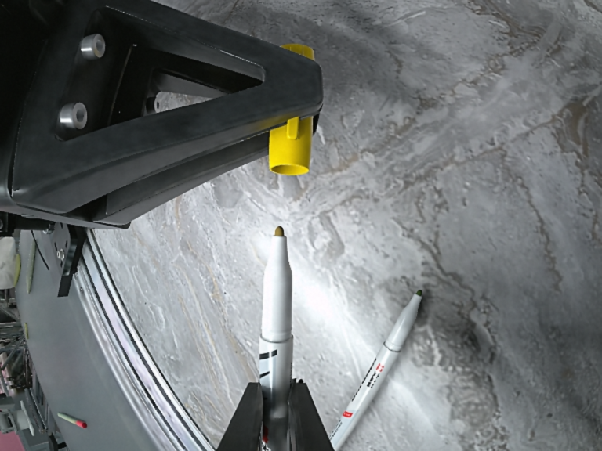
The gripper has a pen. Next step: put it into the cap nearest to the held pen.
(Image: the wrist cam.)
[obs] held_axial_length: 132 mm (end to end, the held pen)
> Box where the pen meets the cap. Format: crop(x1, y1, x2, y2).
crop(200, 150, 400, 350)
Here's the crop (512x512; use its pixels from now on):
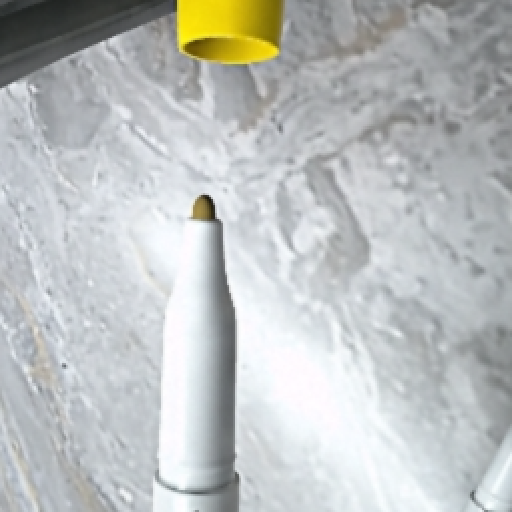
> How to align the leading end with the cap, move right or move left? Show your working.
Leading end at (204, 193), cap at (229, 50)
Gap along the axis ≈ 15.0 mm
Pushed straight in, it lands at (210, 57)
Its miss has a component of 18.1 px left
Scale that way ≈ 9.26 px/mm
Offset = 18.1 / 9.26 = 2.0 mm
=> right
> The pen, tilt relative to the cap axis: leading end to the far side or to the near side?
near side
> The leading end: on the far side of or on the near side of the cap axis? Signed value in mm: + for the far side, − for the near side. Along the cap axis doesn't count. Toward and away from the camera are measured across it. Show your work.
Leading end at (204, 193), cap at (229, 50)
Gap along the axis ≈ 15.0 mm
Pushed straight in, it lands at (210, 57)
Its miss has a component of 8.0 px to the far side
Scale that way ≈ 2.49 px/mm
Offset = 8.0 / 2.49 = 3.2 mm
=> 3.2
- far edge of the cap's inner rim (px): (228, 62)
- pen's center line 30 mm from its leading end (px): (196, 457)
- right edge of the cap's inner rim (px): (274, 52)
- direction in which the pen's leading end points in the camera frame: [0.04, -1.00, -0.06]
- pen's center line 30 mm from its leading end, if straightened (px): (195, 471)
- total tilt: 9°
